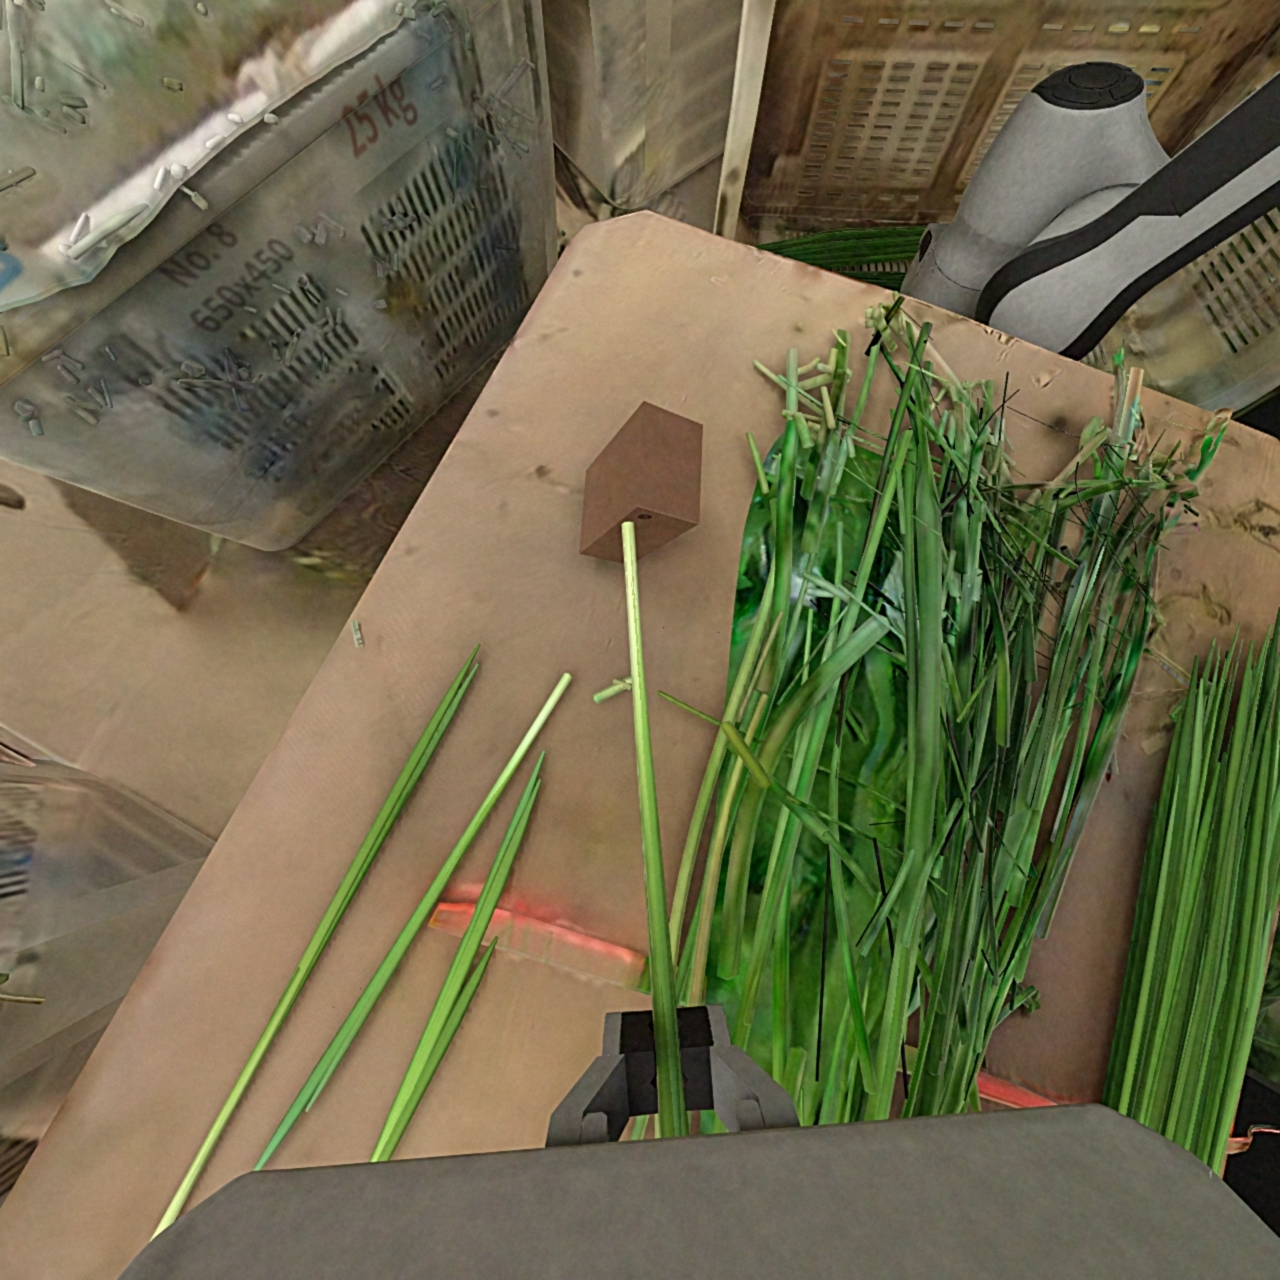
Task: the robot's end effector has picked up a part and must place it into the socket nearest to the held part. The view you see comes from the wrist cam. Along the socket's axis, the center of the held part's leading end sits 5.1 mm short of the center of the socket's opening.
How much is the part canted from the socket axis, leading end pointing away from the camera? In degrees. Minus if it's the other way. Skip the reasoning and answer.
5
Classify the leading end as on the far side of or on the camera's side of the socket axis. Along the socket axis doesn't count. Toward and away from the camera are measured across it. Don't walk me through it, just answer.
camera's side
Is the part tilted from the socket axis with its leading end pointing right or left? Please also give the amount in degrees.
7° left
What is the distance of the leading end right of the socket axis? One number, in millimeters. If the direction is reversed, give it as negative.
-6.9
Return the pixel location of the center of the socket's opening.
(644, 516)
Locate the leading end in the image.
(627, 522)
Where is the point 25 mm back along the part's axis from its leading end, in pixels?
(631, 579)
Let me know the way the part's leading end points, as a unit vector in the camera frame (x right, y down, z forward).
[-0.07, -0.96, 0.26]
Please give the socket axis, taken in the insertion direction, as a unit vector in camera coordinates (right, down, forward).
[0.06, -0.98, 0.18]
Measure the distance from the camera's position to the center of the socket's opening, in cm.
20.7 cm
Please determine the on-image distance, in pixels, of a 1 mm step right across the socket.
2.4
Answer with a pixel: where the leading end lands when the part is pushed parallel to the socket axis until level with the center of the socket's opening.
(628, 510)
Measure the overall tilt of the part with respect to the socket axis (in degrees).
9
